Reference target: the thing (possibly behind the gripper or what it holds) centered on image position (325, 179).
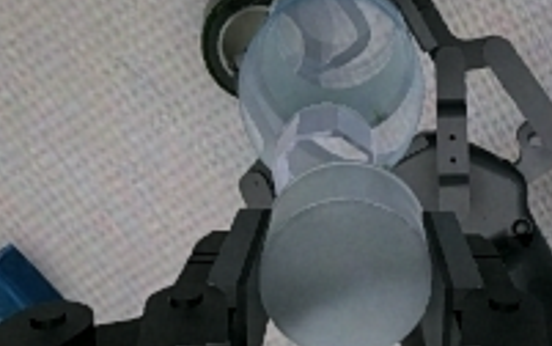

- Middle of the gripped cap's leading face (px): [346, 236]
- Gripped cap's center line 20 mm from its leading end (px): [345, 278]
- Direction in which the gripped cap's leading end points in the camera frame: [-0.02, -0.19, 0.98]
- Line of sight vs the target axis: 25 deg
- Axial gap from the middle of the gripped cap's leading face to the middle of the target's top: 28.2 mm
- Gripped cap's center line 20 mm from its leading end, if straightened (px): [345, 291]
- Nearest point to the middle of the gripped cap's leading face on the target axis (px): [320, 237]
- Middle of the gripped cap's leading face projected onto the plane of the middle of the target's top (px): [347, 179]
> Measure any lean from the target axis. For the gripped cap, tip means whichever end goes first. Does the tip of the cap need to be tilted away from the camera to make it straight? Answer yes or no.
no
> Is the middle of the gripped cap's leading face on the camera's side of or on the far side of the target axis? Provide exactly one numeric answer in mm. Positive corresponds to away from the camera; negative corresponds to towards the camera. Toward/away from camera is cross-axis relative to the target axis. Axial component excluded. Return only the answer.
-0.3
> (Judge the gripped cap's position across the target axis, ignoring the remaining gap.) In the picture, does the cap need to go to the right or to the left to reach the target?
It needs to go to the left.
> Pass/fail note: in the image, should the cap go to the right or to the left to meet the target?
To the left
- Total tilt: 7 deg
